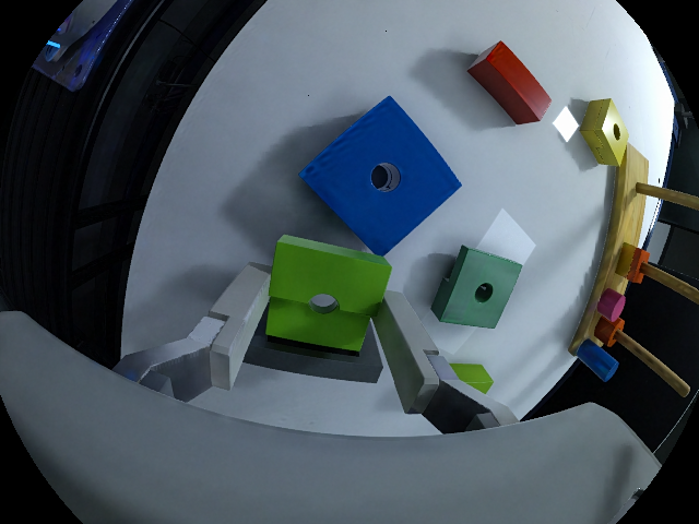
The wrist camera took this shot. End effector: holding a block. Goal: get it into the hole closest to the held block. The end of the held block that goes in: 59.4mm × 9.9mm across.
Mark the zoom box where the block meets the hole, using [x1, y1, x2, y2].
[240, 230, 400, 390]
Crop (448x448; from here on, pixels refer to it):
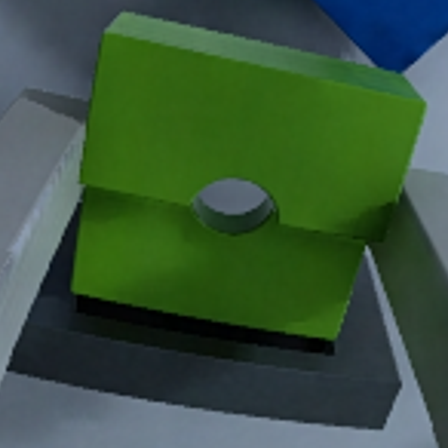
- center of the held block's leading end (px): (205, 307)
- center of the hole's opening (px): (204, 322)
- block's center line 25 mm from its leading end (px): (227, 209)
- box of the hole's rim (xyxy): [68, 284, 335, 355]
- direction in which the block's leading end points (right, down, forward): [-0.24, 0.94, 0.25]
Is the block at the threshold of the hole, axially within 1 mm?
no
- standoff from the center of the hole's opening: 4.2 mm
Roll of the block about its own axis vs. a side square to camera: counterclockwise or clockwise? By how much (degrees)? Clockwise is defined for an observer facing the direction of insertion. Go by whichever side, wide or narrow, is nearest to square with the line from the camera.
5° counterclockwise
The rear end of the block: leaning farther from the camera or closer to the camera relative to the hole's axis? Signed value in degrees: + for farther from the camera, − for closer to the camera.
+3
